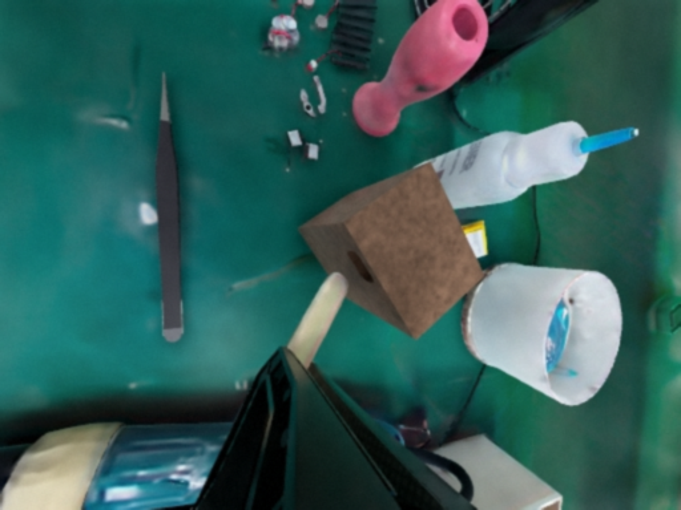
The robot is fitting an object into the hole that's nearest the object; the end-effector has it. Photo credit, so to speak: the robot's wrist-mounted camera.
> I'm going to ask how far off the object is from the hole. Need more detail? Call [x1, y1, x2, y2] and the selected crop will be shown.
[250, 200, 420, 370]
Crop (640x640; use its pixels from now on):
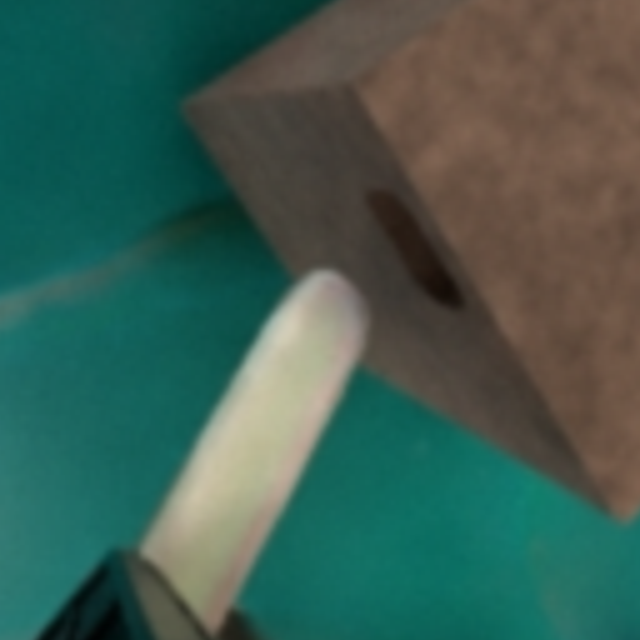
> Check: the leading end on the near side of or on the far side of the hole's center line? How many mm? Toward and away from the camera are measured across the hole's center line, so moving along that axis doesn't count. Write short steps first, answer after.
Leading end at (343, 283), hole at (414, 249)
Gap along the axis ≈ 7.3 mm
Pushed straight in, it lands at (395, 242)
Its miss has a component of 9.9 px to the far side
Scale that way ≈ 2.67 px/mm
Offset = 9.9 / 2.67 = 3.7 mm
Answer: 3.7 mm to the far side
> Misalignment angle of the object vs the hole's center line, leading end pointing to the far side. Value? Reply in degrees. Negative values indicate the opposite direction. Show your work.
If it were straight, the object would be seen about 78° from end-on
It's seen about 74° from end-on
Its back end leans 78 - 74 = 4° to the near side, so its leading end points to the far side
Answer: 4
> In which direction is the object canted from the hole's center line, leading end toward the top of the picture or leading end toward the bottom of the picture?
up
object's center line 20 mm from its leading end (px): (246, 455)
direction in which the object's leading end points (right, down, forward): [0.47, -0.81, 0.34]
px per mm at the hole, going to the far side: 2.8
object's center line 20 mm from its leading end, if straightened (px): (186, 402)
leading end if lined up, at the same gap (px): (359, 292)
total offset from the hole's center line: 4.1 mm
